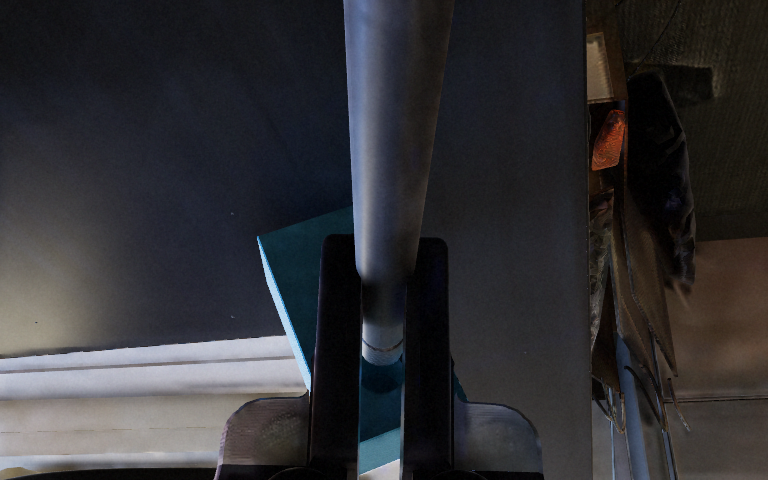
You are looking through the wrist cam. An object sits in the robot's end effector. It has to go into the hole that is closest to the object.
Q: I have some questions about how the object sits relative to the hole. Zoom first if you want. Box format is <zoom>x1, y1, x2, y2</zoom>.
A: <zoom>260, 230, 450, 420</zoom>
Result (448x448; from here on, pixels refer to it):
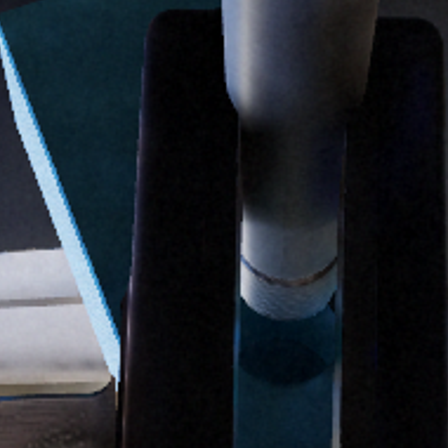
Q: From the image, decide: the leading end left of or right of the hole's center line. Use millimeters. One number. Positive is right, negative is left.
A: 0.1
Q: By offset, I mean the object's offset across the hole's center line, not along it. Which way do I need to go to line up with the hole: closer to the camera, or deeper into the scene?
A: Closer to the camera.
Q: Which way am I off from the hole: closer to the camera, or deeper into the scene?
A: Deeper into the scene.
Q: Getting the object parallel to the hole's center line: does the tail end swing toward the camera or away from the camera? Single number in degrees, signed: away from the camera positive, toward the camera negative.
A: 9
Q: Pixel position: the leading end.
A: [285, 276]
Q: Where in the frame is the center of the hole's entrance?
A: [282, 332]
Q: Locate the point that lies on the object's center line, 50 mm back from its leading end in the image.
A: [295, 84]
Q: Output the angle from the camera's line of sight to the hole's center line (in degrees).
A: 21°
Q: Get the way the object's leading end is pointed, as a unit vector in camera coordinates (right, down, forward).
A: [-0.02, 0.37, 0.93]
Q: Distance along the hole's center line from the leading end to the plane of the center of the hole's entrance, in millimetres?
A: 5.9 mm
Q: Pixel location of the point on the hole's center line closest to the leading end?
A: [283, 308]
